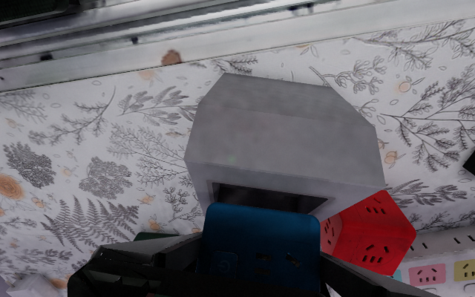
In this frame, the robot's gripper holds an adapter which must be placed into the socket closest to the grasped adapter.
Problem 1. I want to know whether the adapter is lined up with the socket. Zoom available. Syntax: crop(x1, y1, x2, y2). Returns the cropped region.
crop(140, 27, 410, 297)
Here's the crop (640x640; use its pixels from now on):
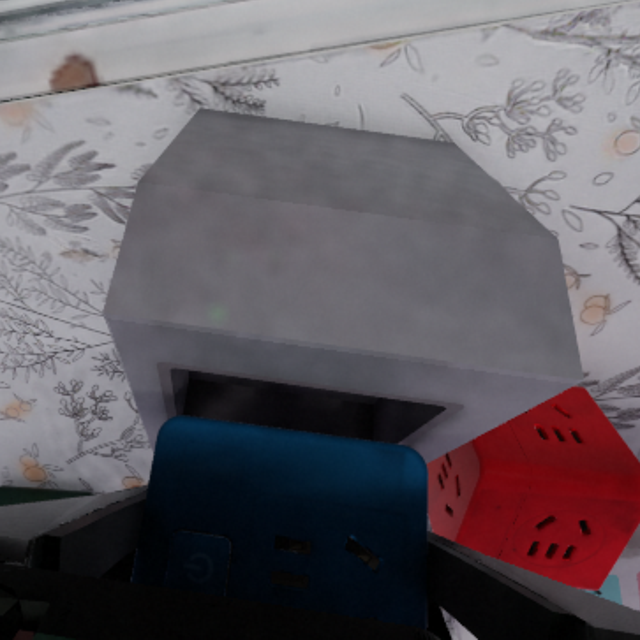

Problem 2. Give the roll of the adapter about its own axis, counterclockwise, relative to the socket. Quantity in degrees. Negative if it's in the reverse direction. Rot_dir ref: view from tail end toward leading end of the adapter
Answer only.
+3

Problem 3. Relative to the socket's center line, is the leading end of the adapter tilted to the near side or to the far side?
Near side

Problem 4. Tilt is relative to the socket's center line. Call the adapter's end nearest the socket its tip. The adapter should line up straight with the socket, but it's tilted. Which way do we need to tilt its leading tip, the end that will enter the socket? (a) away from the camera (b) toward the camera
a

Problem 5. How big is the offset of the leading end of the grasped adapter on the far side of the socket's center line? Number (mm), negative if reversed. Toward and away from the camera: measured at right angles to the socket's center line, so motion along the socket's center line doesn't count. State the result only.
-2.7

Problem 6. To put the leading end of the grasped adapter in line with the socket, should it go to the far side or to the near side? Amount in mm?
Far side, 2.7 mm

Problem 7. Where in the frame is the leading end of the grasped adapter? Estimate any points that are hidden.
[284, 441]

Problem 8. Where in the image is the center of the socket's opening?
[289, 422]

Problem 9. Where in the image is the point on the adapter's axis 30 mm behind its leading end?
[272, 564]

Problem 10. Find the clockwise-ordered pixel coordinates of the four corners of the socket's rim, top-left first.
[169, 367], [449, 407], [372, 461], [179, 433]

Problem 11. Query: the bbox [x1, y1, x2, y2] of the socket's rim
[169, 367, 449, 461]

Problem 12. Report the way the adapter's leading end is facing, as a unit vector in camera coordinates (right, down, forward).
[0.14, -0.93, 0.35]

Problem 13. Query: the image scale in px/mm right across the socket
3.6

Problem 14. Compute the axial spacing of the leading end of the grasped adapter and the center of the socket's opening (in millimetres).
6.0 mm

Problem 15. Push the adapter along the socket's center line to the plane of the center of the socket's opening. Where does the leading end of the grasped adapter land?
[286, 419]
